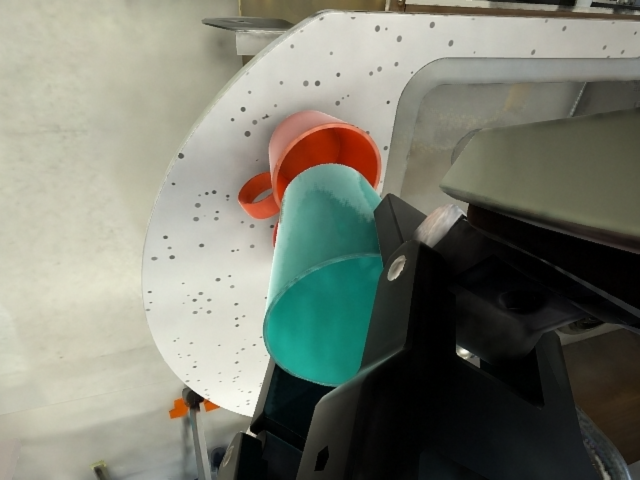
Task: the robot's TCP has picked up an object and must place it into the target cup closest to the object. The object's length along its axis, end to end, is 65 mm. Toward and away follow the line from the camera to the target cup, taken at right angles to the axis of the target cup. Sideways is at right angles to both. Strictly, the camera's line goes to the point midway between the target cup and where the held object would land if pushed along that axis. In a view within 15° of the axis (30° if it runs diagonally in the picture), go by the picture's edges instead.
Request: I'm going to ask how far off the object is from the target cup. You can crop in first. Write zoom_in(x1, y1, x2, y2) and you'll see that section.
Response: zoom_in(120, 80, 480, 440)
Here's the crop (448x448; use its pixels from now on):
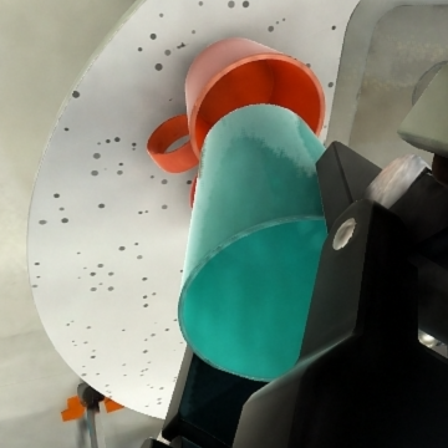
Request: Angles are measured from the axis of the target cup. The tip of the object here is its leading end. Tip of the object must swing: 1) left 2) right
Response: 1
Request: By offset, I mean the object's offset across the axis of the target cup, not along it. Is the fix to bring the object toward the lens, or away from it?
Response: Away from the lens, 16.9 mm.
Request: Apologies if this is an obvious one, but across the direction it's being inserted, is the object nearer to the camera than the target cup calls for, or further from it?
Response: nearer
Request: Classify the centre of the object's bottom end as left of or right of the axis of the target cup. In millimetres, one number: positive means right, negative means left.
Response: -7.0
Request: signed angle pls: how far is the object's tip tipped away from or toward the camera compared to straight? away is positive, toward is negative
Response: +9°
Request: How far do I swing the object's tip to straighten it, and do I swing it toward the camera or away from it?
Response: 9°, toward the camera
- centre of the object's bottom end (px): [258, 156]
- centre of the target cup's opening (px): [260, 124]
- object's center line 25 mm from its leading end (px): [269, 200]
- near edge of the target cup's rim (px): [226, 73]
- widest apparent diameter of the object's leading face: 116 px
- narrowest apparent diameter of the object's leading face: 100 px
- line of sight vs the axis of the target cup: 34 degrees
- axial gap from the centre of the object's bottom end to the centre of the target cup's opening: 39.2 mm
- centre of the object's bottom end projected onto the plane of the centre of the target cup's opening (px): [225, 104]
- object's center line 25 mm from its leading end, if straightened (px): [287, 202]
